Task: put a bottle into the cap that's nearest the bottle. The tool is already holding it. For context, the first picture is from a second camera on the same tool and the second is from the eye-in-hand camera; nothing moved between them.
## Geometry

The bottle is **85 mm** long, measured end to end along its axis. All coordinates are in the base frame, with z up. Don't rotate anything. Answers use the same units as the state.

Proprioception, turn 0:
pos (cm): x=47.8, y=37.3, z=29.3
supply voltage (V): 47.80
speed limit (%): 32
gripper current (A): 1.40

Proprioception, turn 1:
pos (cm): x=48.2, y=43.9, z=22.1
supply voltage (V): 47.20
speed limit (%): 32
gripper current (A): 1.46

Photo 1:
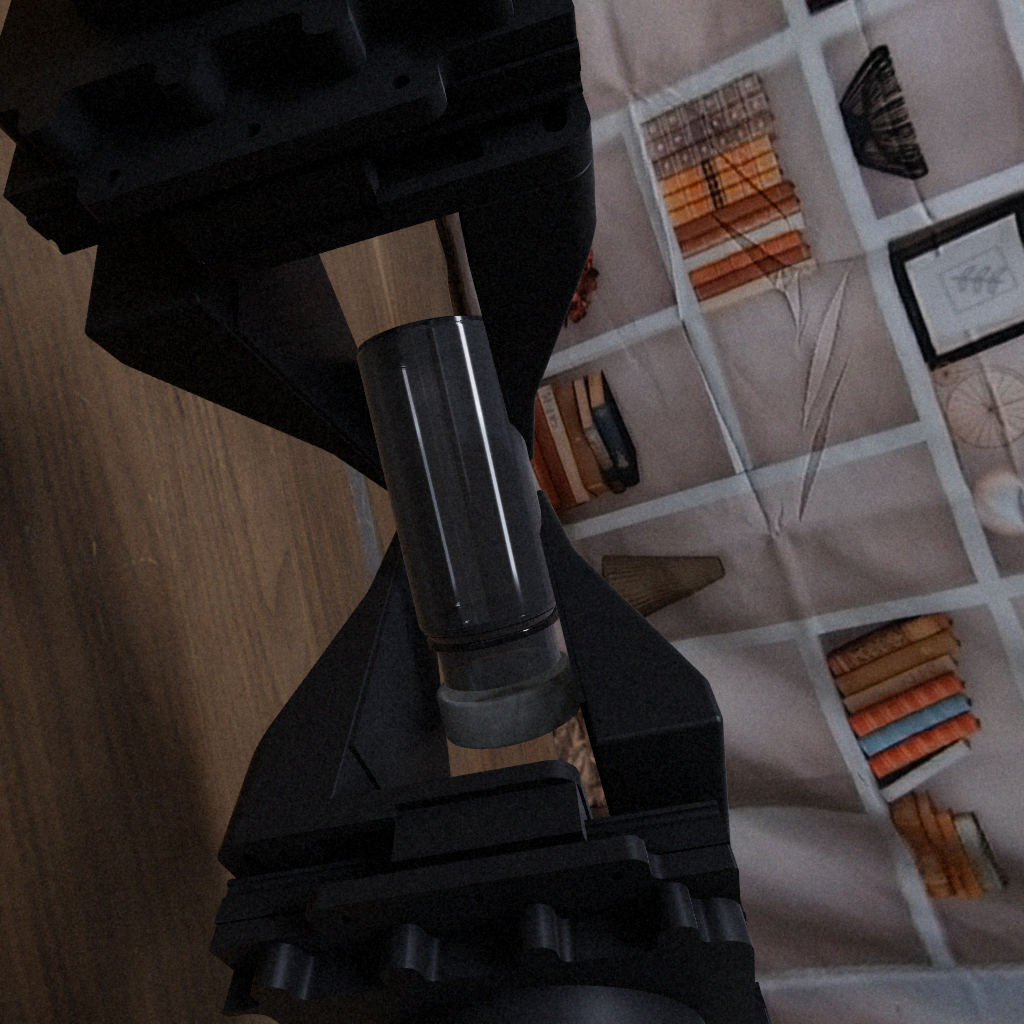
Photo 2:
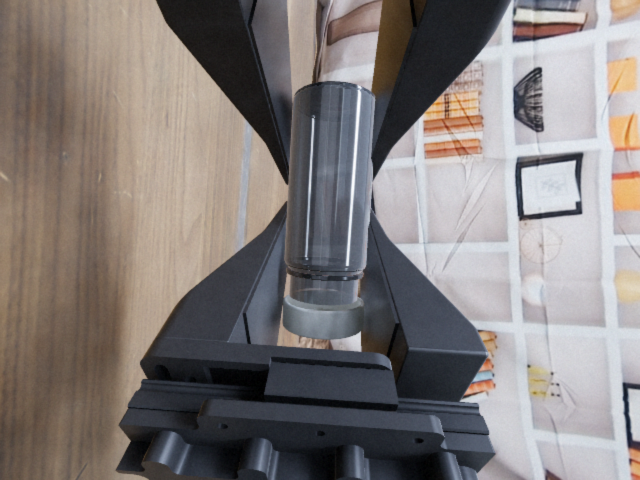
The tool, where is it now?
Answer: x=48.2, y=43.9, z=22.1

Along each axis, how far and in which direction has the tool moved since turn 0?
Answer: x=0.4, y=6.6, z=-7.2
